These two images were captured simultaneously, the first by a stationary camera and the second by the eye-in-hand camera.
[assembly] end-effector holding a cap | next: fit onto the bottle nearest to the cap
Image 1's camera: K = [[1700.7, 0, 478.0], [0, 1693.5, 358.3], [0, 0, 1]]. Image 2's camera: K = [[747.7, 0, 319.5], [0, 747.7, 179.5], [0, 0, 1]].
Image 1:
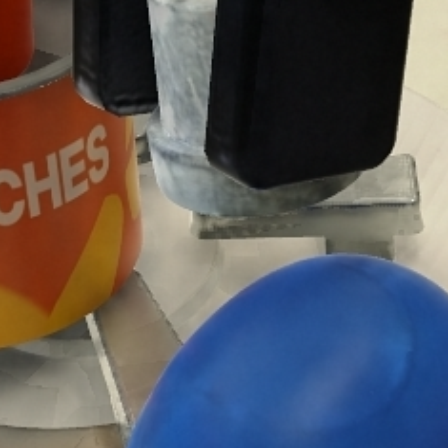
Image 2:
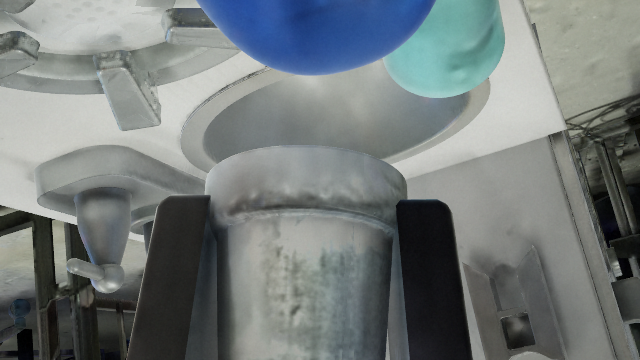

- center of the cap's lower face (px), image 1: (264, 165)
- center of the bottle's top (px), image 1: (323, 301)
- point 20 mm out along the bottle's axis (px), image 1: (315, 176)
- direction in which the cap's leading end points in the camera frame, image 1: [0.08, 0.82, 0.57]
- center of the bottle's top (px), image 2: (337, 43)
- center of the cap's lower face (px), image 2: (306, 185)
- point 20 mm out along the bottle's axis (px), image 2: (366, 183)
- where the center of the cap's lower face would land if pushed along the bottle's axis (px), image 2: (283, 59)
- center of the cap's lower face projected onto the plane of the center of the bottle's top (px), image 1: (274, 278)
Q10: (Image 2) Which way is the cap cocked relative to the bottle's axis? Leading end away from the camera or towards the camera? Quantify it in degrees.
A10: away, 4°
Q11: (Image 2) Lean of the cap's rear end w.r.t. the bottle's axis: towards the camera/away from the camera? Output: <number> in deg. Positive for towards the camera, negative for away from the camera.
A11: 4
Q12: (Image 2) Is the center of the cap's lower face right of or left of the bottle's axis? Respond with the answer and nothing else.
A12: left
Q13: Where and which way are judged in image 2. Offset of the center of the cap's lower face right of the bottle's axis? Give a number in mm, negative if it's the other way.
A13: -7.5
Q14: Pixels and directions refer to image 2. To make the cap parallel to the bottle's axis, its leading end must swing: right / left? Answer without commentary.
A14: left
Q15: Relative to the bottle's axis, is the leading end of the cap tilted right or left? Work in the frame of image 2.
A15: right
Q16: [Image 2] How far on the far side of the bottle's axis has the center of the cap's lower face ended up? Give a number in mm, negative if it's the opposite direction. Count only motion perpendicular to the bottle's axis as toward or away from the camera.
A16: 1.4
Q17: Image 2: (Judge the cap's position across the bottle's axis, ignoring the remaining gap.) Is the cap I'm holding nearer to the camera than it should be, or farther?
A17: It's farther than it should be.
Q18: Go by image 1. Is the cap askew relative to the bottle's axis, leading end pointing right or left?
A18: right
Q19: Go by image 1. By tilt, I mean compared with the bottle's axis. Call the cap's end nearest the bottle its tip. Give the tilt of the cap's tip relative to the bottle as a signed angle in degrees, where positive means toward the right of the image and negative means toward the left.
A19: +4°
